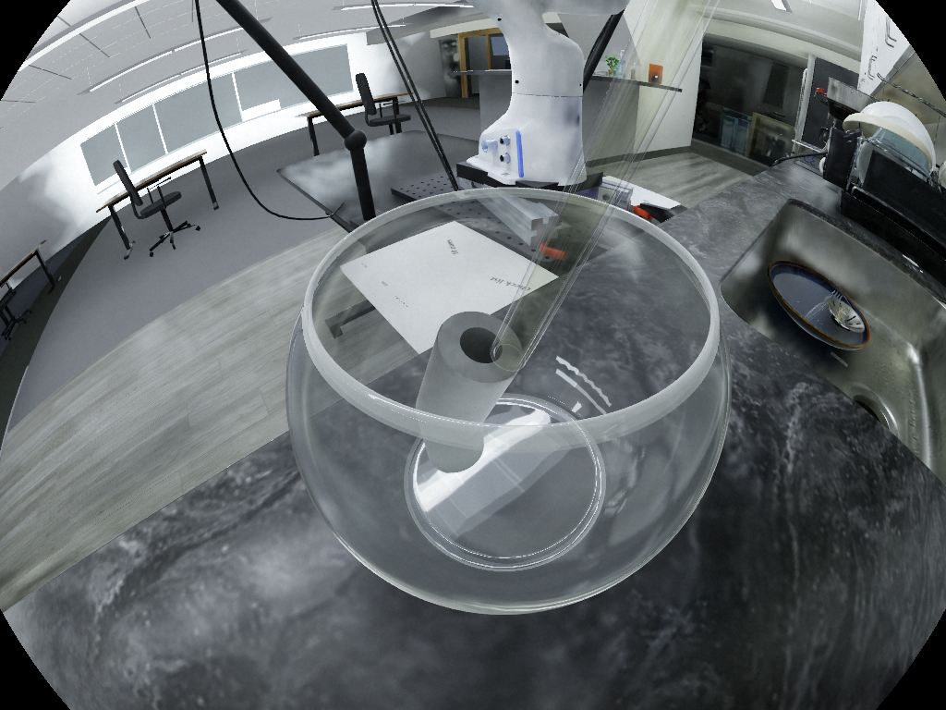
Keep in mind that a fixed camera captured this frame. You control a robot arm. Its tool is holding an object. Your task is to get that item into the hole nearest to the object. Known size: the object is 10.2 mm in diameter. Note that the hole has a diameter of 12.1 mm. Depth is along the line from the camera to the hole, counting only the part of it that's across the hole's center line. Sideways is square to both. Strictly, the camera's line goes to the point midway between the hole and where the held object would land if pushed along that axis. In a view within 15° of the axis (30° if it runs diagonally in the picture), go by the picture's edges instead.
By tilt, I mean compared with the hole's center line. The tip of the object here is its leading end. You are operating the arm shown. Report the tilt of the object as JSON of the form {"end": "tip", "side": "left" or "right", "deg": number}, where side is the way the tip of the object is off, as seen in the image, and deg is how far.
{"end": "tip", "side": "right", "deg": 2}

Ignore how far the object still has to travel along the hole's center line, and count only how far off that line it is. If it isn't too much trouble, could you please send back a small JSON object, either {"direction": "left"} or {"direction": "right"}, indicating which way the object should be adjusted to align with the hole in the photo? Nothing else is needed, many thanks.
{"direction": "left"}
